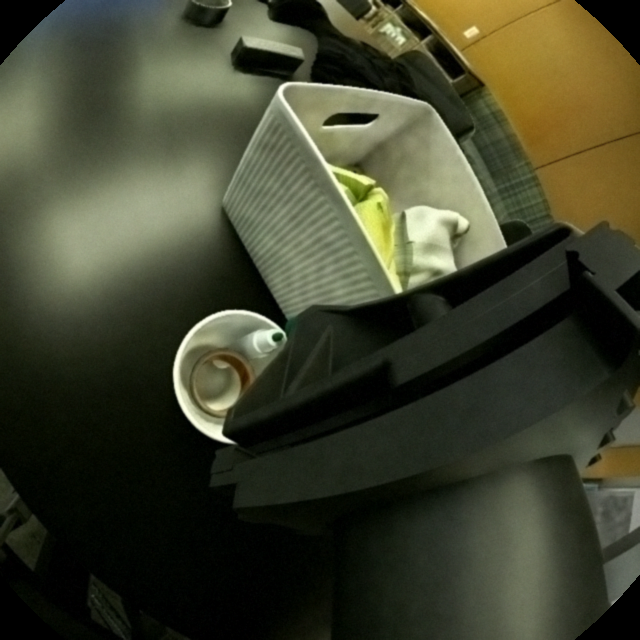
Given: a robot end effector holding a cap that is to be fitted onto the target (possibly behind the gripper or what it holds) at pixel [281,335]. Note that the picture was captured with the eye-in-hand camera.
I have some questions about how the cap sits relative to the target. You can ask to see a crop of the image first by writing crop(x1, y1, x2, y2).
crop(260, 280, 360, 380)
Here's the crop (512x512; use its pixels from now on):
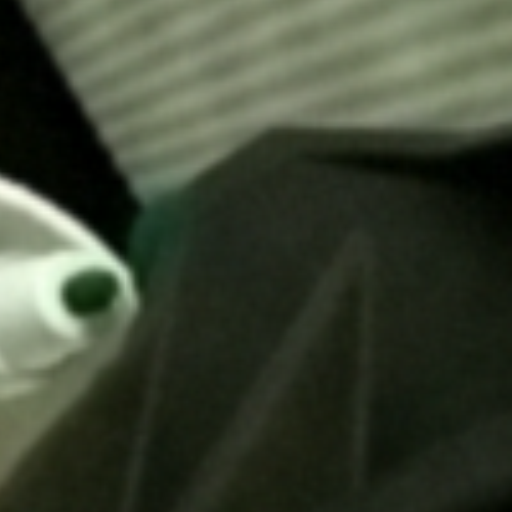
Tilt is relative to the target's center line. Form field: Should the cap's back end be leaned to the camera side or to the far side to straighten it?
The back end should be leaned 9° to the camera side.
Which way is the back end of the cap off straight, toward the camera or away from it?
Away from the camera, by 9°.
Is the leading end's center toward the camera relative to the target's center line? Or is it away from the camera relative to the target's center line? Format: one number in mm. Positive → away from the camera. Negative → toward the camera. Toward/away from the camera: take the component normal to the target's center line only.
+4.4
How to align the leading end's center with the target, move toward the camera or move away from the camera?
toward
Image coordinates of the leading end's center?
x=187, y=265
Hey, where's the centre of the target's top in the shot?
x=108, y=285
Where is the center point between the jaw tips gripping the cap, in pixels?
x=303, y=217
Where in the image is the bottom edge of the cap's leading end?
x=204, y=342
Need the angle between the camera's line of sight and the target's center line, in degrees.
28°
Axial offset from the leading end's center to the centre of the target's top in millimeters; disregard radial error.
10.6 mm
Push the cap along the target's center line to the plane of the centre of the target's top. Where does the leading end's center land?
x=140, y=276
